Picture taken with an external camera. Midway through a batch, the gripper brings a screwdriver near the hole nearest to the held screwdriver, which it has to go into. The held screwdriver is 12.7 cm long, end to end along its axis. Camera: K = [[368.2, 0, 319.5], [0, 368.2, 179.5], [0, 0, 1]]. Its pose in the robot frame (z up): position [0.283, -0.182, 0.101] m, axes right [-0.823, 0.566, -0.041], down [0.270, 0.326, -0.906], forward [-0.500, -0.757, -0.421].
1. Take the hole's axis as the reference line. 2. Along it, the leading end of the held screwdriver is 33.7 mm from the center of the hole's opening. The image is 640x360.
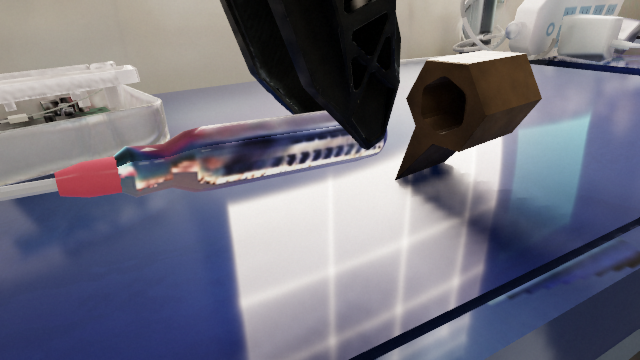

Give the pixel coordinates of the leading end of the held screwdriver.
[376, 130]
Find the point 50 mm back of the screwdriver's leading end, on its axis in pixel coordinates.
[234, 154]
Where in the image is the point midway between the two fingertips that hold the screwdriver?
[348, 139]
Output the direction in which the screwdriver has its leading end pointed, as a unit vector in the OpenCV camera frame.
[0.83, -0.20, 0.52]
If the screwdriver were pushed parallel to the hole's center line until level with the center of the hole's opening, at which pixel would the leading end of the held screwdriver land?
[442, 112]
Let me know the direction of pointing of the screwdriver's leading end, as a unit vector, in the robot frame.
[-1.00, 0.01, -0.07]
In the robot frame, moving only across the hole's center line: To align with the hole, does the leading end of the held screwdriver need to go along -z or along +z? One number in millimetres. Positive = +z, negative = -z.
2.6
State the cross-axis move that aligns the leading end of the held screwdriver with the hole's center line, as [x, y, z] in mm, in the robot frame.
[0.0, -0.6, 2.6]
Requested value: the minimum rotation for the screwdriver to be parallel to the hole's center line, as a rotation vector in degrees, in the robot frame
[0, 4, 1]
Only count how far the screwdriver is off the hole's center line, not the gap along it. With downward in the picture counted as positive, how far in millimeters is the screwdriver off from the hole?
+2.6 mm
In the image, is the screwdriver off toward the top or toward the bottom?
Bottom
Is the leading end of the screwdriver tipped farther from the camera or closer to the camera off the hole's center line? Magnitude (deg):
farther, 1°
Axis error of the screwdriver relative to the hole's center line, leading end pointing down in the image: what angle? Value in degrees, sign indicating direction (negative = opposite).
4
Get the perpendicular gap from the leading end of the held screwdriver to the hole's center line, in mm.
2.6 mm
